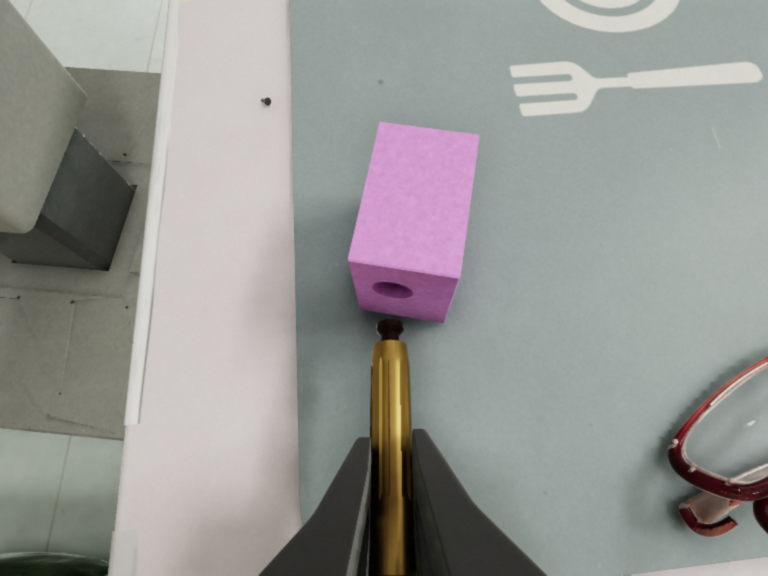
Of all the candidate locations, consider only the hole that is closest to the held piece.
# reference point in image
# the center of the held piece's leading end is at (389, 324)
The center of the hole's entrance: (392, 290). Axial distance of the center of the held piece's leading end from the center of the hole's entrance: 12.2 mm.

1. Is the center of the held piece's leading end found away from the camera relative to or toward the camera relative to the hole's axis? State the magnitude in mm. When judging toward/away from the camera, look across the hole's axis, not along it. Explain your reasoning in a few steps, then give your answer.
Leading end at (389, 324), hole at (392, 290)
Gap along the axis ≈ 12.2 mm
Pushed straight in, it lands at (397, 285)
Its miss has a component of 5.6 px toward the camera
Scale that way ≈ 1.16 px/mm
Offset = 5.6 / 1.16 = 4.8 mm
So: 4.8 mm toward
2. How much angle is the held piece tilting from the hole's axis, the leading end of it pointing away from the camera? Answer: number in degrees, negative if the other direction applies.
12
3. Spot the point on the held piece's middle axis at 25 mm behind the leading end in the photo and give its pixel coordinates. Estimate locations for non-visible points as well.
(390, 411)
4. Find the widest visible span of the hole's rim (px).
42
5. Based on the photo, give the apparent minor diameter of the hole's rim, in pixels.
14
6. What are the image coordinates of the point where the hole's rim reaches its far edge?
(391, 297)
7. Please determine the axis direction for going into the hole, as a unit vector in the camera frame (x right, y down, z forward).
[0.18, -0.92, 0.35]
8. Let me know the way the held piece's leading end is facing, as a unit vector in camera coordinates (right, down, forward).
[0.00, -0.85, 0.52]
